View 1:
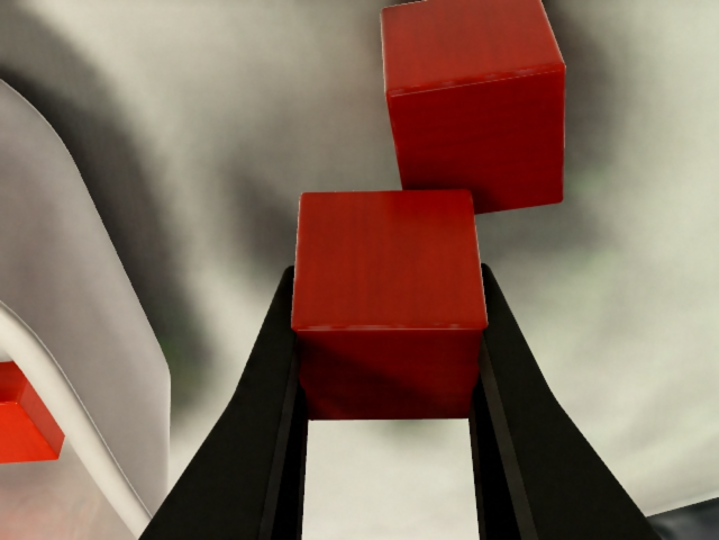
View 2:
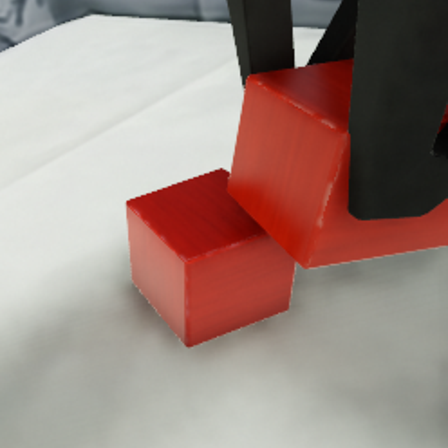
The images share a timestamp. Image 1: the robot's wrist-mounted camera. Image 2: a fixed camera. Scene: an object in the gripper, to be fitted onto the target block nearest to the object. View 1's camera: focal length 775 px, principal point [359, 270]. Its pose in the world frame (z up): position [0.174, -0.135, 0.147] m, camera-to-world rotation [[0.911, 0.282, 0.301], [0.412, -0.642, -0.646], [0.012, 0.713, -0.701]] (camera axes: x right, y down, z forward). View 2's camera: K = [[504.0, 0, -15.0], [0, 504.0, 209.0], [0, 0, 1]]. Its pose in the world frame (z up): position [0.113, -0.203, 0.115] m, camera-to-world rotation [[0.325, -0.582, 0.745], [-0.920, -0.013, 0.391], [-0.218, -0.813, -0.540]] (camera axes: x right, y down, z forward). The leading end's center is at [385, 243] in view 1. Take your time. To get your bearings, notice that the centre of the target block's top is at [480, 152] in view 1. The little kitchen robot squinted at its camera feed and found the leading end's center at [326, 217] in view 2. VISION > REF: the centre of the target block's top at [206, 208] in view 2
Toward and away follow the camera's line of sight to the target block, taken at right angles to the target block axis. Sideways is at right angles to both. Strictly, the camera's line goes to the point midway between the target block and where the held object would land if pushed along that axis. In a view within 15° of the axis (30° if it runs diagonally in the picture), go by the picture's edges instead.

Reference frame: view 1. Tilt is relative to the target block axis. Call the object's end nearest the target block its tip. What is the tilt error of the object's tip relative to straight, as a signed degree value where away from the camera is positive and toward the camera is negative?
-5.7°
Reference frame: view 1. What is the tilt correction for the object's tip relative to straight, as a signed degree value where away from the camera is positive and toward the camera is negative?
+5.7°
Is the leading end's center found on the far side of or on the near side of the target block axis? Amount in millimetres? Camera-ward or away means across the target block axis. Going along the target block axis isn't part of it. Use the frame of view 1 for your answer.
16.8 mm to the far side
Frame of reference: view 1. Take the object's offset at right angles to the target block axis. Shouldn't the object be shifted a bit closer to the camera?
Yes
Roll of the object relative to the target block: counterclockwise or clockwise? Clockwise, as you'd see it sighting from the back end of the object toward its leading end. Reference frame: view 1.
Clockwise
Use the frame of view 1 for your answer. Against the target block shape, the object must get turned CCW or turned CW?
CCW
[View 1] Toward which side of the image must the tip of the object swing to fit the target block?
Left
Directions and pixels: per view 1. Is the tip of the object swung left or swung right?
It's swung right.
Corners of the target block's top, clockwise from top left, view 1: [383, 92], [567, 63], [565, 205], [407, 227]
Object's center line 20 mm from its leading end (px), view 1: [387, 326]
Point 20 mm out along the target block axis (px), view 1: [495, 225]
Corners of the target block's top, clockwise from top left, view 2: [123, 199], [222, 165], [306, 218], [186, 262]
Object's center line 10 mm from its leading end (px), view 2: [338, 179]
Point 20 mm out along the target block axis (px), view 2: [208, 140]
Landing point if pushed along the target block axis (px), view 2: [324, 228]
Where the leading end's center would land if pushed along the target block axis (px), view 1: [384, 232]
